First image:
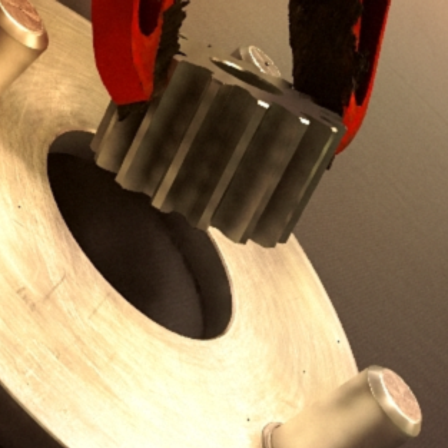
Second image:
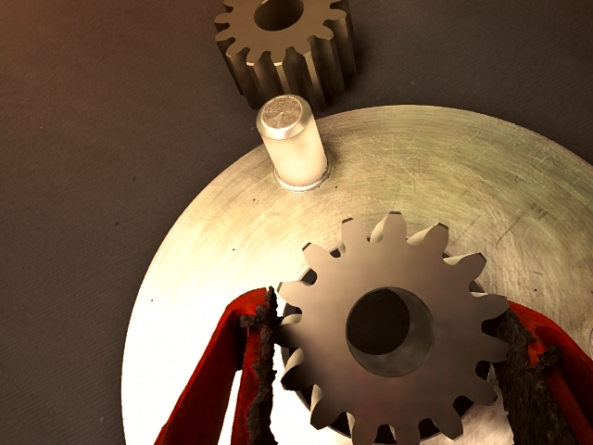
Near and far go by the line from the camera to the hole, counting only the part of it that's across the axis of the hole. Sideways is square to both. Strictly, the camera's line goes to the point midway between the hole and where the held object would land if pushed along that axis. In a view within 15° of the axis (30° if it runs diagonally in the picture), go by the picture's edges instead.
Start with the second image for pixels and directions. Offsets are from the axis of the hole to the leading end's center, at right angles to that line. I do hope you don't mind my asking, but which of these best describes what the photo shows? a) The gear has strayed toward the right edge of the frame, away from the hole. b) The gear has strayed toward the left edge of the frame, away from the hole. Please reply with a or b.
b

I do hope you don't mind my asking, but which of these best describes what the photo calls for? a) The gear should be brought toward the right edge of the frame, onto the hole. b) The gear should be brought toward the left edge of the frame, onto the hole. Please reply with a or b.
a

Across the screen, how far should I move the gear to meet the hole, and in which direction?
1 mm to the right

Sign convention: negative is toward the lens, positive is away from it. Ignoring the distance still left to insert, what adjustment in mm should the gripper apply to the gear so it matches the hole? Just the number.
1

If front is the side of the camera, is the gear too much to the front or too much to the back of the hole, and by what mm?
Too much to the front, 1 mm.

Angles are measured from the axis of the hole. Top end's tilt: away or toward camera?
toward

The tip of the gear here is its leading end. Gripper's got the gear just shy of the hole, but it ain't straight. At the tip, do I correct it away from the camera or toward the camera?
Toward

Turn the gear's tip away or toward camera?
toward

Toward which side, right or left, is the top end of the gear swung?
right

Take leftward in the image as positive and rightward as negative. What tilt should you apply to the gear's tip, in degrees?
-5°
